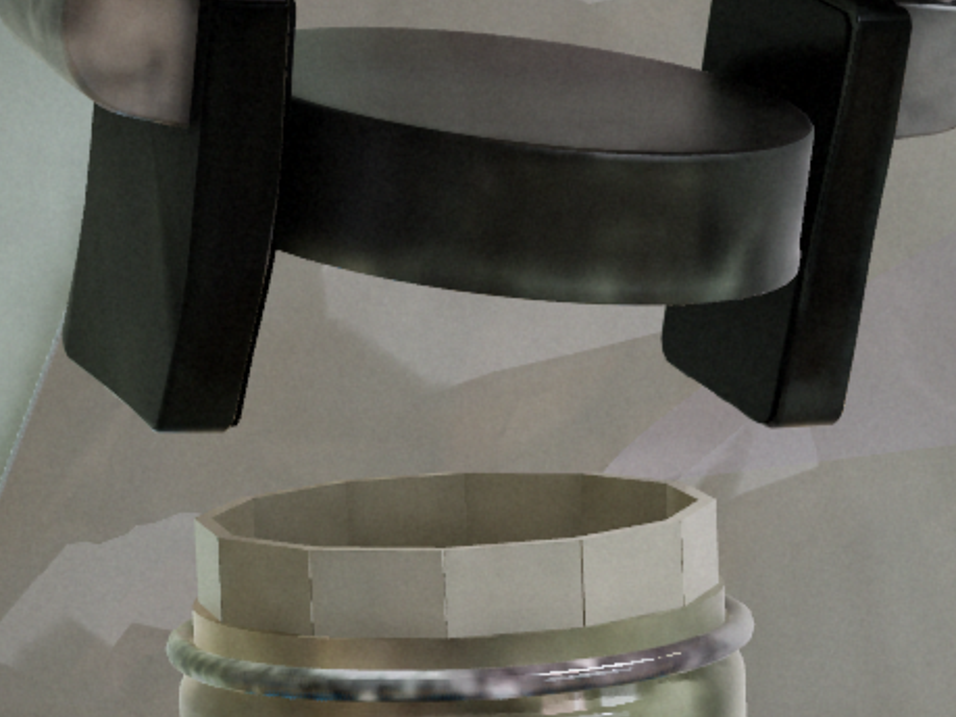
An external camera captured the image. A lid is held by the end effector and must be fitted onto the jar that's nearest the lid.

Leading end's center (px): [500, 232]
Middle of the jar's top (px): [454, 508]
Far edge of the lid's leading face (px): [501, 173]
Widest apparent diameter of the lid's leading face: 599 px
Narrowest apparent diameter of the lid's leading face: 124 px
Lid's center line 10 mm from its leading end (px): [514, 115]
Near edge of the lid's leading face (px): [499, 298]
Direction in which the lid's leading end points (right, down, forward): [-0.12, 0.96, 0.25]
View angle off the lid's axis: 78°
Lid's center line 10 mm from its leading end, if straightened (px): [495, 112]
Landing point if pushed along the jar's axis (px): [512, 512]
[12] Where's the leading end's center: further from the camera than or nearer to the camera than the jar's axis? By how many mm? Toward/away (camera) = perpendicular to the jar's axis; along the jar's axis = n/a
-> 3.6 mm nearer
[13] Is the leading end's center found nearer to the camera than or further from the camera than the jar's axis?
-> Nearer
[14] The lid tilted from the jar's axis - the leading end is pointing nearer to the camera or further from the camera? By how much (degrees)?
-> 6° further
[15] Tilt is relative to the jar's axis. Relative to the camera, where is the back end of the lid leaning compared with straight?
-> Toward the camera
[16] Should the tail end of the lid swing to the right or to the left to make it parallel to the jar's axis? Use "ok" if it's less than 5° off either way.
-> Left
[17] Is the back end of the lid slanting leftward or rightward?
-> It slants rightward.
